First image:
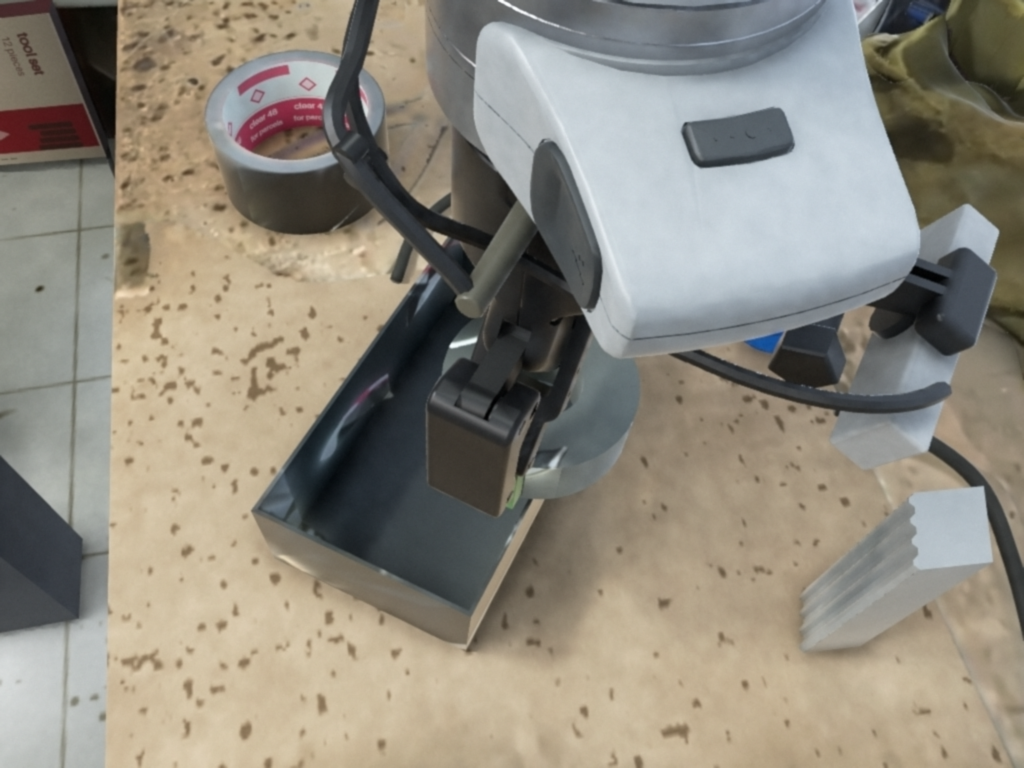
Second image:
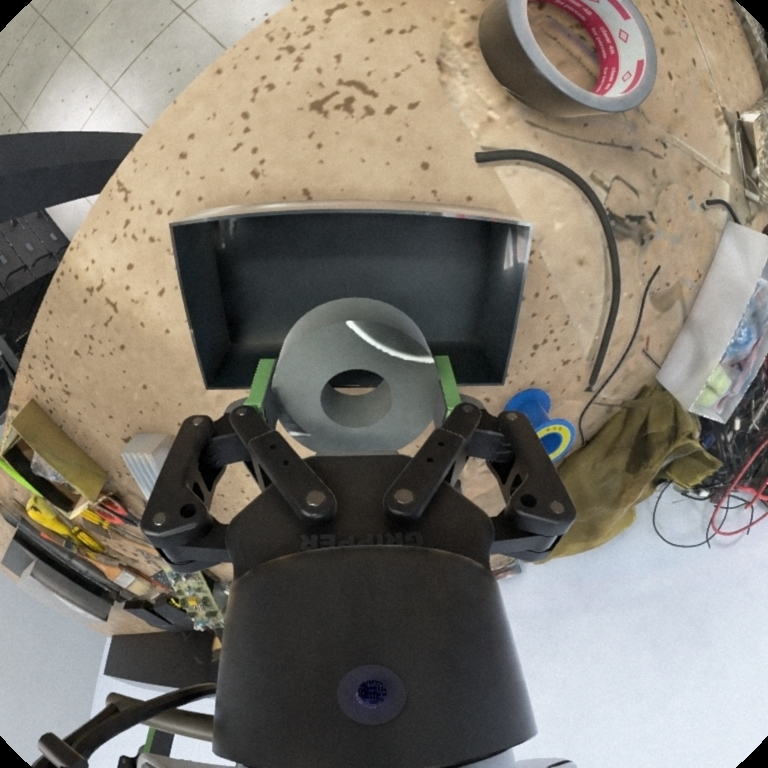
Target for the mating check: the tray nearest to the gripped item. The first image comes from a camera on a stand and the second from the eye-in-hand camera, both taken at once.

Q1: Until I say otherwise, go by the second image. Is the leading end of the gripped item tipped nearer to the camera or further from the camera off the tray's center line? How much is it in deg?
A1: 0.0 degrees
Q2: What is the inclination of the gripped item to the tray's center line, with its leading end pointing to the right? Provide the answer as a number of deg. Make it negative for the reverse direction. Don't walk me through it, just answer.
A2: -0.4
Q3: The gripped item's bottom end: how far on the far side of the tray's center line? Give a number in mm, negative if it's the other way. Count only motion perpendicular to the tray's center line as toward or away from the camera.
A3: 33.1
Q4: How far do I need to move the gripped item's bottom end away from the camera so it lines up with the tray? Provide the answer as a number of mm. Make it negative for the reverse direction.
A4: -33.1
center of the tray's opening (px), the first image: [466, 389]
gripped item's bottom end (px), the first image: [535, 413]
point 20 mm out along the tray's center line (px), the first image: [467, 365]
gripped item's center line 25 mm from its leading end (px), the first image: [540, 382]
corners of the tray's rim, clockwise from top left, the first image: [464, 217], [639, 290], [468, 616], [257, 508]
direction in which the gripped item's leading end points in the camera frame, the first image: [-0.06, 0.53, 0.85]
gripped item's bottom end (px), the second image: [355, 368]
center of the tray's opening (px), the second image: [353, 306]
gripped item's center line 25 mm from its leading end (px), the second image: [356, 396]
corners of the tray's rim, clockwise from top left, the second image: [173, 225], [533, 225], [501, 383], [205, 388]
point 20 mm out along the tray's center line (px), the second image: [354, 322]
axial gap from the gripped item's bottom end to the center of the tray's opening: 5.2 mm
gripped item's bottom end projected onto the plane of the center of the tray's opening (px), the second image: [354, 363]
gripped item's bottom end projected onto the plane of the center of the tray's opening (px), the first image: [534, 419]
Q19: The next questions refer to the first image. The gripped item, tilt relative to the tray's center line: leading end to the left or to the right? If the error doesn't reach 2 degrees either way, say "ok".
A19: ok
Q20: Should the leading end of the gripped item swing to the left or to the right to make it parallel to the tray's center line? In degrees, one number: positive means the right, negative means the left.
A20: 0.1
